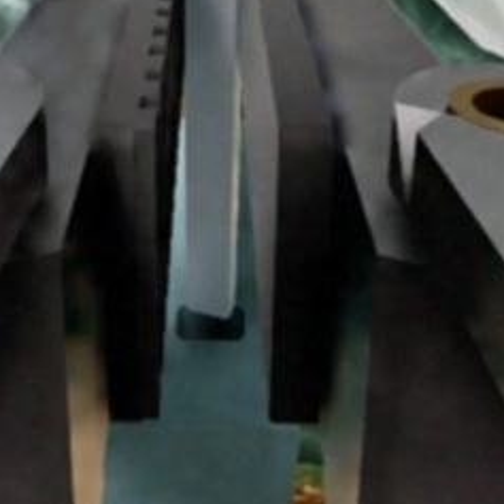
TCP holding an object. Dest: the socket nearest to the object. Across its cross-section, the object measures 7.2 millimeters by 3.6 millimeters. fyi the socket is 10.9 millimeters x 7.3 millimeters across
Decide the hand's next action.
Twist the object 17 deg counterclockwise, as seen from its back end. Then slide it straight in.
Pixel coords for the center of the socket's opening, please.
[210, 322]
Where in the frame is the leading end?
[210, 308]
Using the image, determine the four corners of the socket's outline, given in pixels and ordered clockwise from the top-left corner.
[176, 304], [244, 304], [245, 341], [174, 340]
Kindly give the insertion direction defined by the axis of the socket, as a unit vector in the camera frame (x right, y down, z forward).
[-0.01, 0.85, 0.52]
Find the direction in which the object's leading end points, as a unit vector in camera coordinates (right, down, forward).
[0.00, 0.84, 0.54]
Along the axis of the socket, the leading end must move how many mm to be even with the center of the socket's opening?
3 mm
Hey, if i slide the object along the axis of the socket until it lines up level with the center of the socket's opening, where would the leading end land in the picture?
[209, 322]
